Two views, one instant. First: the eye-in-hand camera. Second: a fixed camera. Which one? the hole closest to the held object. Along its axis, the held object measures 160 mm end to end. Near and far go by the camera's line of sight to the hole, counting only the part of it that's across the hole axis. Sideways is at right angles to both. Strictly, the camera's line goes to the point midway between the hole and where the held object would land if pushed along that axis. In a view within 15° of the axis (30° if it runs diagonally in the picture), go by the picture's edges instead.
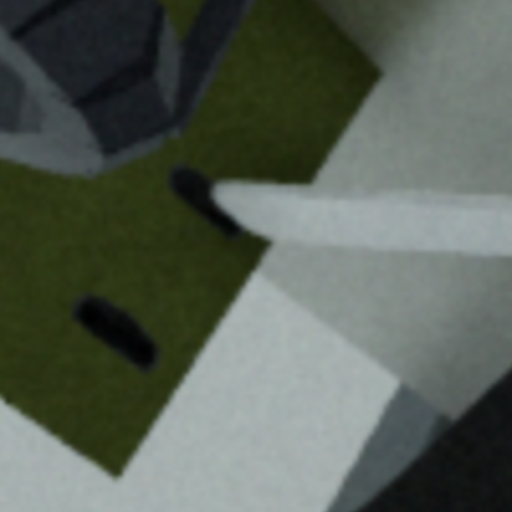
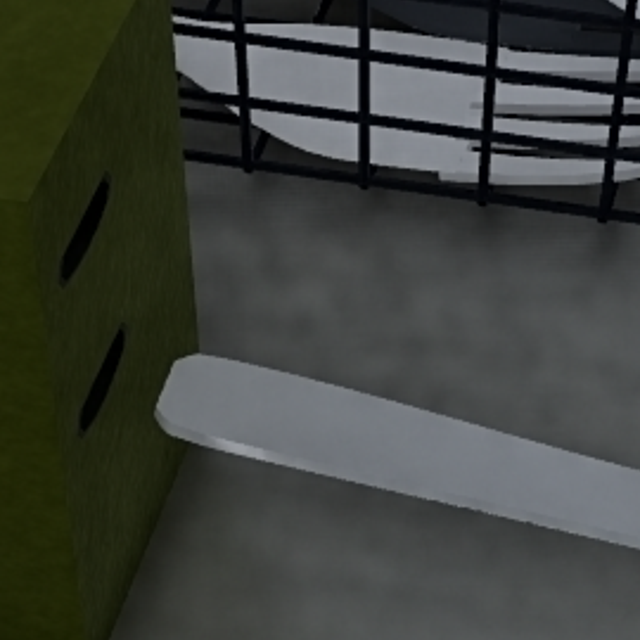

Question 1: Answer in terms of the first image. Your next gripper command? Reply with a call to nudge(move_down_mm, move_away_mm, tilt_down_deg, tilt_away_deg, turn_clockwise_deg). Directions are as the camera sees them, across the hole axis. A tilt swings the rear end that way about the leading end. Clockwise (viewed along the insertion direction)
nudge(-0.2, 0.4, 6, -3, 0)
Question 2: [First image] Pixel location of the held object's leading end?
(231, 208)
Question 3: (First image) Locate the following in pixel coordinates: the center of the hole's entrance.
(209, 200)
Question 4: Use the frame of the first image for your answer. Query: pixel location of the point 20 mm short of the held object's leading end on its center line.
(337, 221)
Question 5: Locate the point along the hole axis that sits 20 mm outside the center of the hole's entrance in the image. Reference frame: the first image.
(298, 227)
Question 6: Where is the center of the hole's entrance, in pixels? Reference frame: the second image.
(103, 382)
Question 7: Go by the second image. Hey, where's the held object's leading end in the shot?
(164, 388)
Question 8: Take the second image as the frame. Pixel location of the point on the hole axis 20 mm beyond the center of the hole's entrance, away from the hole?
(308, 415)
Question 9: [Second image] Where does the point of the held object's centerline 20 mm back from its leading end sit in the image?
(370, 439)
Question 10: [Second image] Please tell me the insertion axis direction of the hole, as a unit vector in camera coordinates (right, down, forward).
[-0.97, -0.14, 0.20]
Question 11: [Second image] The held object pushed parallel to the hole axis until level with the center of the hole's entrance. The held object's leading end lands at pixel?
(103, 378)
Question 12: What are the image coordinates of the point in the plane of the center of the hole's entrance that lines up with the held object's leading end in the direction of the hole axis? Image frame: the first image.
(207, 201)
